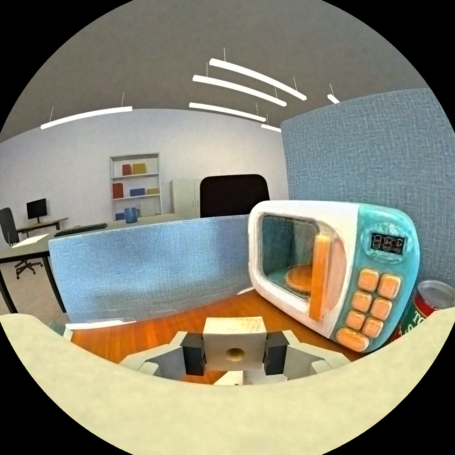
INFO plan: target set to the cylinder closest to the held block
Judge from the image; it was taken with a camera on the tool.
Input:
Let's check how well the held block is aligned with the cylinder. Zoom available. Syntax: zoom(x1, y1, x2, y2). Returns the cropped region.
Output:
zoom(140, 275, 320, 455)
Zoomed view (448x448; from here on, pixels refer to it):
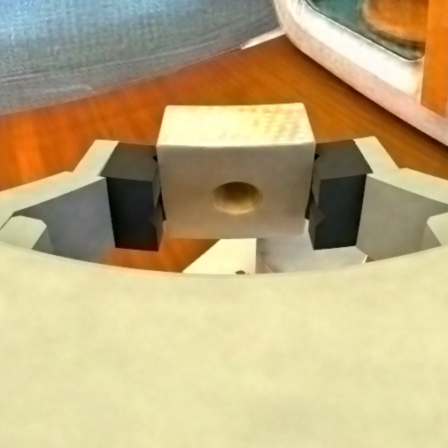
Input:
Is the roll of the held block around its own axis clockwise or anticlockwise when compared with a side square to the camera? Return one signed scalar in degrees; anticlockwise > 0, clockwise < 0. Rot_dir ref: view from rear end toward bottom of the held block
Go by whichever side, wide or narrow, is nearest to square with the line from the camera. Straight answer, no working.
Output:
1.1
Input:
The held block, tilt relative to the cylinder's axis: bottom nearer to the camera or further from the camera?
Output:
Nearer
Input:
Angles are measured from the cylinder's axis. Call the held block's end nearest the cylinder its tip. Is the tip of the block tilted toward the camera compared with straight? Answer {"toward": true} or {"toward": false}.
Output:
{"toward": true}
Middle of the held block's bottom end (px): (235,217)
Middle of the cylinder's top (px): (314,238)
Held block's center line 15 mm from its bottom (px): (235,173)
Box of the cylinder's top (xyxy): [256, 196, 371, 286]
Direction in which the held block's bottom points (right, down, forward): [0.02, 1.00, 0.06]
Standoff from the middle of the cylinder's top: 14 mm
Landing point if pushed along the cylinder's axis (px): (236,244)
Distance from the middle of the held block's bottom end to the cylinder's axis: 19 mm
